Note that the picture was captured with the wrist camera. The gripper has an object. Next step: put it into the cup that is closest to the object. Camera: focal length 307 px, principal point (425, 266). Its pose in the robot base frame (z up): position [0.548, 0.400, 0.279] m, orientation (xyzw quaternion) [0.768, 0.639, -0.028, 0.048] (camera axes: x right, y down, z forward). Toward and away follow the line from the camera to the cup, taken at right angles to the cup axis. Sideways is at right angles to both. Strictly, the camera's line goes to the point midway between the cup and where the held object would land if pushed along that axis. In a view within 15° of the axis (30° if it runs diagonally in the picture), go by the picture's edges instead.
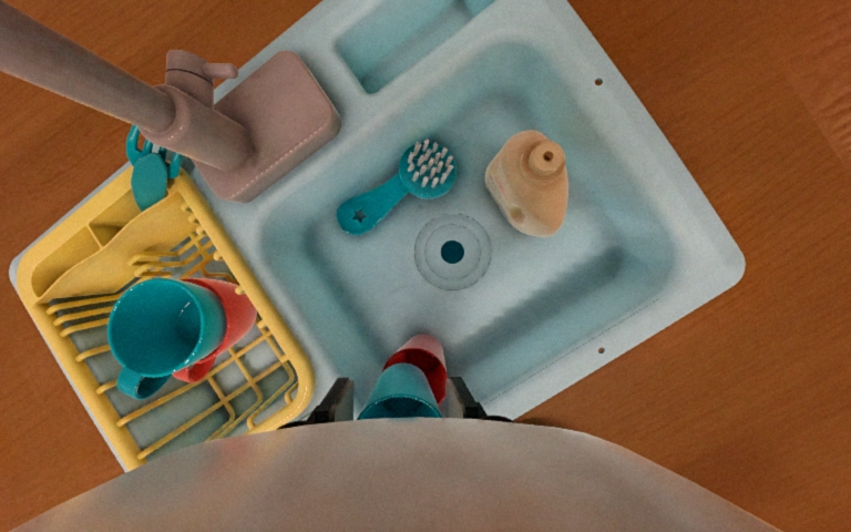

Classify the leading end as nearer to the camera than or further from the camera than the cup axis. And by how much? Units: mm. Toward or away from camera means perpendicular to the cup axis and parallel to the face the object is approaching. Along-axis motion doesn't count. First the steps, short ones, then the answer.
Leading end at (402, 388), cup at (414, 381)
Gap along the axis ≈ 6.3 mm
Pushed straight in, it lands at (404, 383)
Its miss has a component of 6.0 px further from the camera
Scale that way ≈ 1.57 px/mm
Offset = 6.0 / 1.57 = 3.8 mm
Final answer: Further, 3.8 mm

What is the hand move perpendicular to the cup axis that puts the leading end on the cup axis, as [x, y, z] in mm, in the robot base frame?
[-0.7, 6.2, 0.0]

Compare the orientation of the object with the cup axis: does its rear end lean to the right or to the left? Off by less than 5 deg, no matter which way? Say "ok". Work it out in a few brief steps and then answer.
Leading end at (402, 388)
30 mm back along its center line: (401, 414)
If it were straight, that would be at (392, 414)
The difference has a component of 8.6 px to the right
At about 2.0 px/mm, that's 8.6 / 2.0 = 4.3 mm
Its rear end leans asin(4.3 / 30) = 8° that way, so its leading end points to the left
Final answer: Right

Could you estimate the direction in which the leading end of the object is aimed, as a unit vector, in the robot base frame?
[-0.03, -0.15, -0.99]

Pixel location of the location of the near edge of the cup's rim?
(425, 352)
